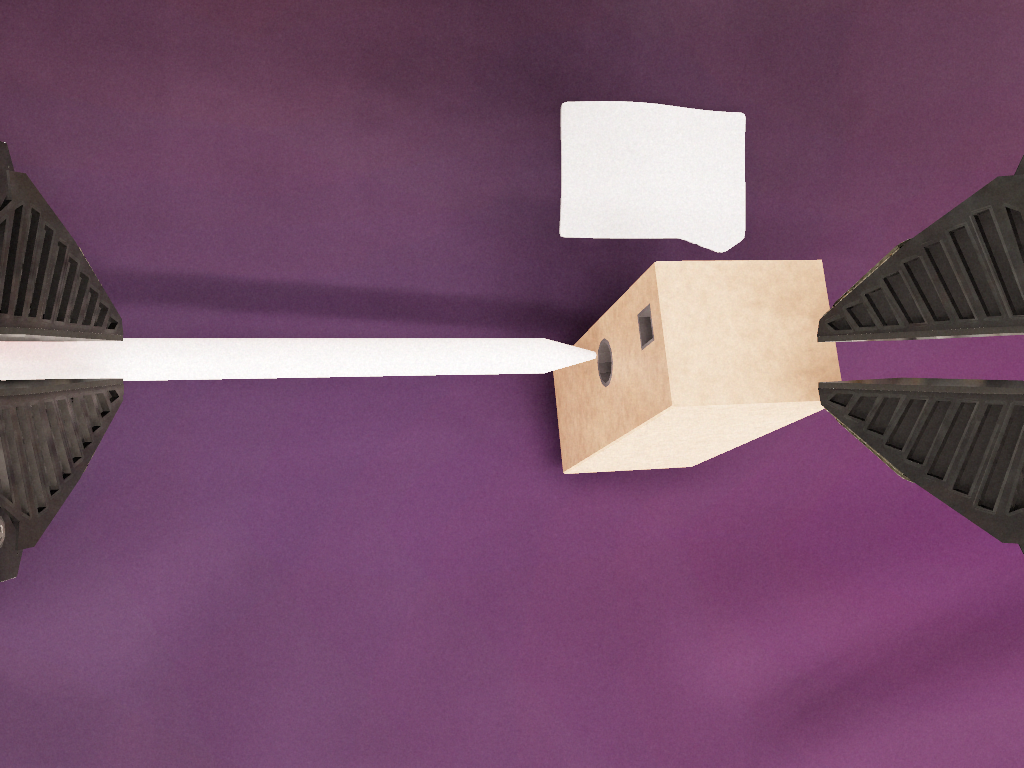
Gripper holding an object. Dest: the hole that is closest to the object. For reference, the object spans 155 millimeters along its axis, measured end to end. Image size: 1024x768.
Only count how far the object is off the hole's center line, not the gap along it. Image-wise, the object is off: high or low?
High
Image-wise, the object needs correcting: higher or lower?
Lower
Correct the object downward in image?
Yes
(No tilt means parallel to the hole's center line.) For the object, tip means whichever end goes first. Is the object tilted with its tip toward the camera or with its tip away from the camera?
It's tilted 14.4° with its tip away from the camera.
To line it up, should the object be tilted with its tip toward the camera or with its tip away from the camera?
Tilt it 14.4° with its tip toward the camera.
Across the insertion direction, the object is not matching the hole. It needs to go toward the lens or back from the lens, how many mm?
Toward the lens, 6.4 mm.
